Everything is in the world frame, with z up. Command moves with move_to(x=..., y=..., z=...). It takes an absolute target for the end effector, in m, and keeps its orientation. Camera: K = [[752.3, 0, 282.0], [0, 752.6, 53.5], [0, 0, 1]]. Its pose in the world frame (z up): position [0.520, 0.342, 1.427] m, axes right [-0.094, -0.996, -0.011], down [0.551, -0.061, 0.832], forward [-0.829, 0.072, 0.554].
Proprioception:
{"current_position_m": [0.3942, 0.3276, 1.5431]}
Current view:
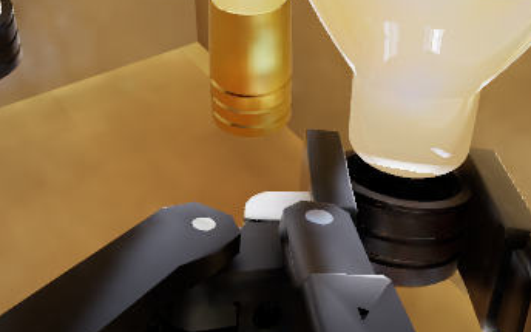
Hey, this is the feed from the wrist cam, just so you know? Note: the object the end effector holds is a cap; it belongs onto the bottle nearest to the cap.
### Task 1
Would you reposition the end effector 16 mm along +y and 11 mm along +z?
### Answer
move_to(x=0.3942, y=0.3436, z=1.5541)
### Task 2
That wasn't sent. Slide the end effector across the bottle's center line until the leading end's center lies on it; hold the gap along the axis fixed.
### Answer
move_to(x=0.3902, y=0.3267, z=1.5431)
